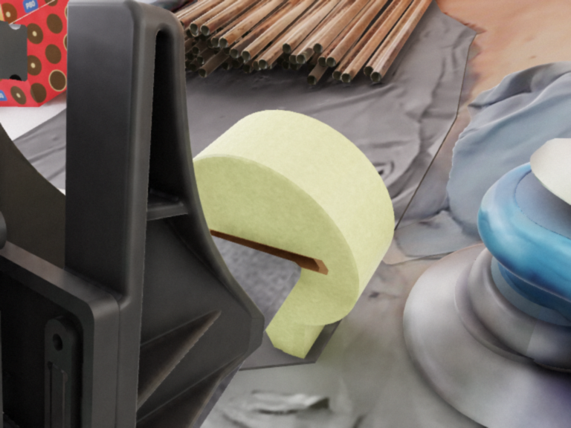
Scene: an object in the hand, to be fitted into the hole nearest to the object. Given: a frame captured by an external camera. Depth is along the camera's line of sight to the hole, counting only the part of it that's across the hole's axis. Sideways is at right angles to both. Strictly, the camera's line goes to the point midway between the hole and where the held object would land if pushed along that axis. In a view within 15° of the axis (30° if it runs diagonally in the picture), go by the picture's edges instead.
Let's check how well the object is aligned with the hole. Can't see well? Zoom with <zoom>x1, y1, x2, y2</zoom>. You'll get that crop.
<zoom>200, 150, 400, 350</zoom>
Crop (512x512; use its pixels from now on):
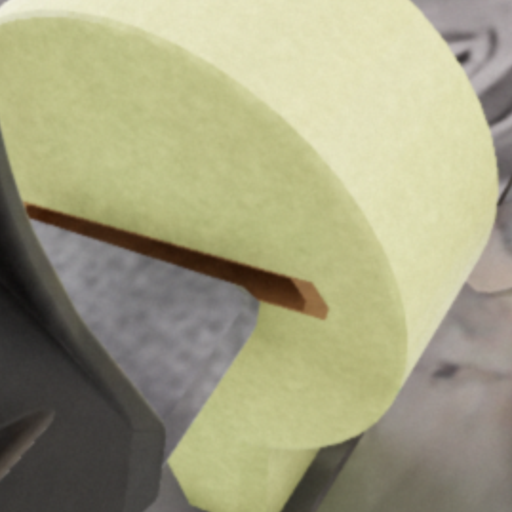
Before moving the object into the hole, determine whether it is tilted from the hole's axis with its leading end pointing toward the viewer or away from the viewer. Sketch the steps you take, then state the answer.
If it were straight, the object would be seen about 57° from end-on
It's seen about 62° from end-on
Its back end leans 62 - 57 = 5° away from the viewer, so its leading end points toward the viewer
Answer: Toward
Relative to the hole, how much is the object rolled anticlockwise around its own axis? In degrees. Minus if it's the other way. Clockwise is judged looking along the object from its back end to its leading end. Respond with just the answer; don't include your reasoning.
-1
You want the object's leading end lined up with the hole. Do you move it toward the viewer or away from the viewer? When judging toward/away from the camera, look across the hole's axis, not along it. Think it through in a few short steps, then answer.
Leading end at (122, 247), hole at (149, 252)
Gap along the axis ≈ 5.9 mm
Pushed straight in, it lands at (141, 225)
Its miss has a component of 14.6 px toward the viewer
Scale that way ≈ 3.2 px/mm
Offset = 14.6 / 3.2 = 4.6 mm
Answer: Away
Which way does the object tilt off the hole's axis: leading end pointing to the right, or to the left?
Left
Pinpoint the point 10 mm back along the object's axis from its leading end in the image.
(88, 290)
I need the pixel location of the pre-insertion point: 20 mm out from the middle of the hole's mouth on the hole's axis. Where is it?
(83, 330)
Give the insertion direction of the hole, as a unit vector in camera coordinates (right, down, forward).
[0.51, -0.59, 0.62]
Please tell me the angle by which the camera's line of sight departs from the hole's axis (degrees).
57 degrees
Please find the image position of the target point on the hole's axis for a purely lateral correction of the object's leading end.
(131, 274)
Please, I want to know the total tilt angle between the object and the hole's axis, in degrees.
5 degrees
